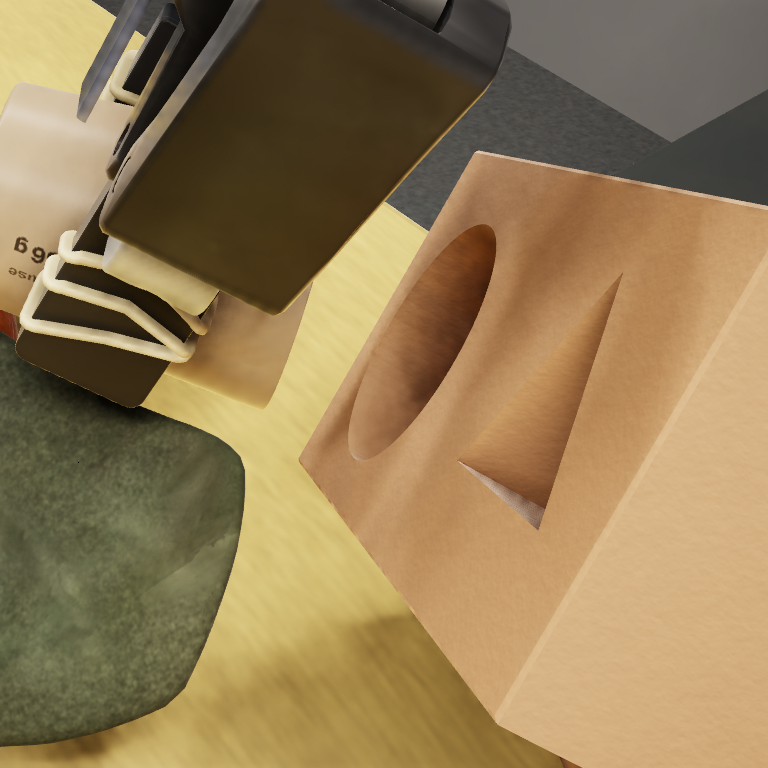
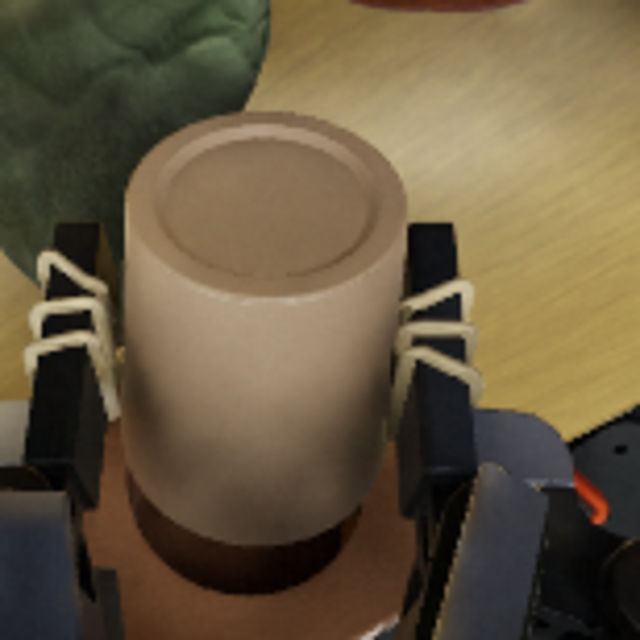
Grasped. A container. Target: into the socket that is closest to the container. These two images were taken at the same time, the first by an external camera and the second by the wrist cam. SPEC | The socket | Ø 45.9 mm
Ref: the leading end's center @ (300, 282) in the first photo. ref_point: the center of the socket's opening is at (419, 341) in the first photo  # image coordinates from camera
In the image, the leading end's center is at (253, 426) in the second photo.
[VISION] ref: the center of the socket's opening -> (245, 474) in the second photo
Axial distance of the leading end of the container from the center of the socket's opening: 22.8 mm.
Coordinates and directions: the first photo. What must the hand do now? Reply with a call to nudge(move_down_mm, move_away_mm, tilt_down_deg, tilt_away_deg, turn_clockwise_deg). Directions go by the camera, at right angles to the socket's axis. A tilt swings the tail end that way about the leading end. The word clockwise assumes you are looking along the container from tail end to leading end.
nudge(-1.4, -1.4, -13, -7, 0)
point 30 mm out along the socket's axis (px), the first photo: (269, 255)
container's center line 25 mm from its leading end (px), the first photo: (157, 239)
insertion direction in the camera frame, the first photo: [0.84, 0.47, 0.27]
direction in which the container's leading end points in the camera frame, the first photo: [0.95, 0.28, 0.15]
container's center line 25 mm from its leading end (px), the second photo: (258, 335)
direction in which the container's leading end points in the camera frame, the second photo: [0.03, 0.64, 0.76]
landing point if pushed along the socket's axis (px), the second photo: (247, 465)
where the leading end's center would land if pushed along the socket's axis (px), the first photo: (413, 346)
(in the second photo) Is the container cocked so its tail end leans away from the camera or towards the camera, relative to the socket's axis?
away
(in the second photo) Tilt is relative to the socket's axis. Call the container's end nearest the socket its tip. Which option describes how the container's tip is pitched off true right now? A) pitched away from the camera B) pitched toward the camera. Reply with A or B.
B
